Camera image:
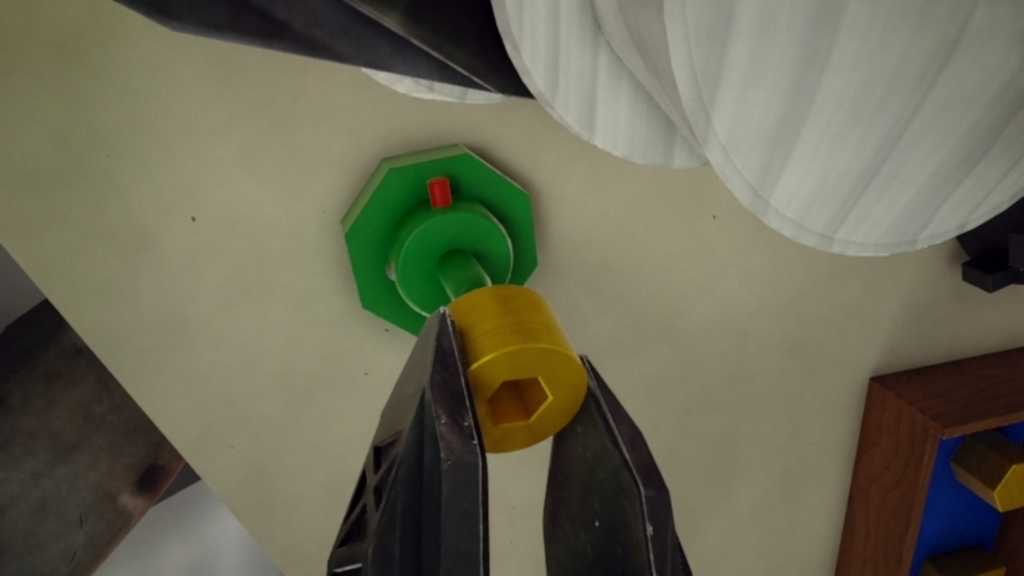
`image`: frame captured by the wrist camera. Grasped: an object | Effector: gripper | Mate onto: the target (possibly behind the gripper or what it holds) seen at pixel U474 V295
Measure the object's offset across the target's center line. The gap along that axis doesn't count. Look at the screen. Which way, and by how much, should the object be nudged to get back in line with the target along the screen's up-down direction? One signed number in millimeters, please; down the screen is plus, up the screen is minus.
-2 mm
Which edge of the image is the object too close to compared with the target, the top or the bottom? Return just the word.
bottom
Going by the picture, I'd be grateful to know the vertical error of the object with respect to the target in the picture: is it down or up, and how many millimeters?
Down, 2 mm
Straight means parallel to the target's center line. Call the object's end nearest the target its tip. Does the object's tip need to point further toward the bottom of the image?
Yes
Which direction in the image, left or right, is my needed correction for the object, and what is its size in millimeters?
Right, 1 mm
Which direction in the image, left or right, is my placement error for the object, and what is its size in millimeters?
Left, 1 mm
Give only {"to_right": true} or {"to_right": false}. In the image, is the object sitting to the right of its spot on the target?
{"to_right": false}
